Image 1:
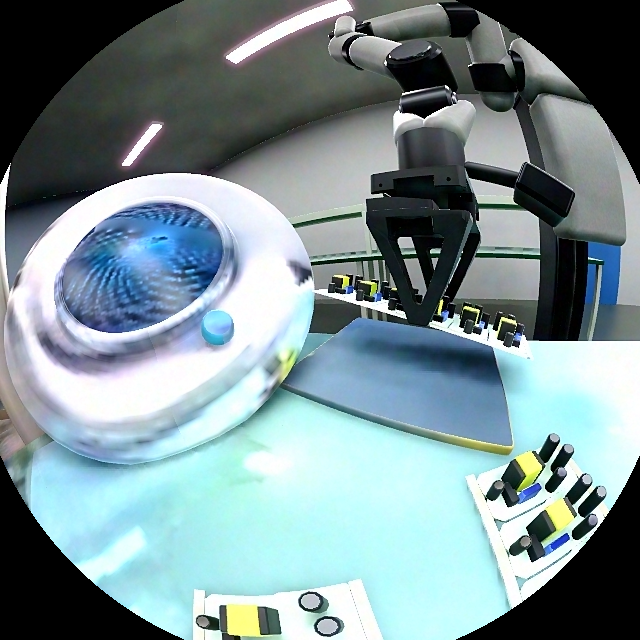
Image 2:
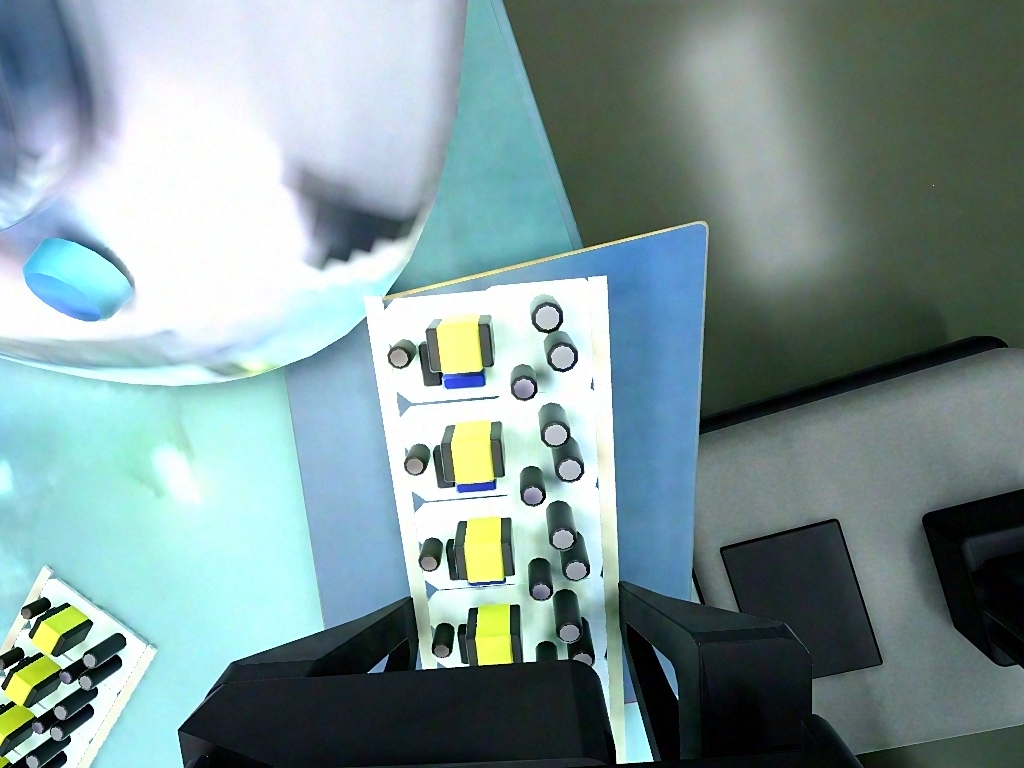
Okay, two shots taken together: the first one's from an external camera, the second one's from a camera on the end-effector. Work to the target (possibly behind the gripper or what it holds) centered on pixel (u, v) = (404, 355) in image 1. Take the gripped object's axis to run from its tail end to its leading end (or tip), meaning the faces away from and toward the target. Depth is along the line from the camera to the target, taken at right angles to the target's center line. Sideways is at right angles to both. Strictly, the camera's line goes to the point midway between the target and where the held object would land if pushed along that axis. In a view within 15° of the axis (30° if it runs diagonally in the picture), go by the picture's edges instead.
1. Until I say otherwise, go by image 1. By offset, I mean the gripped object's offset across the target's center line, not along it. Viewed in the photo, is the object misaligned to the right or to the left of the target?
Right
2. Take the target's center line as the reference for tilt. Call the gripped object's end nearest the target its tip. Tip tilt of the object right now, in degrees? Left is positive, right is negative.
+12.7°
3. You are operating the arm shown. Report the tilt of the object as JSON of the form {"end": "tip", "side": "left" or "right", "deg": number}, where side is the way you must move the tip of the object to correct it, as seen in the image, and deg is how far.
{"end": "tip", "side": "right", "deg": 12.7}
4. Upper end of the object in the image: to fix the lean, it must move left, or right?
left
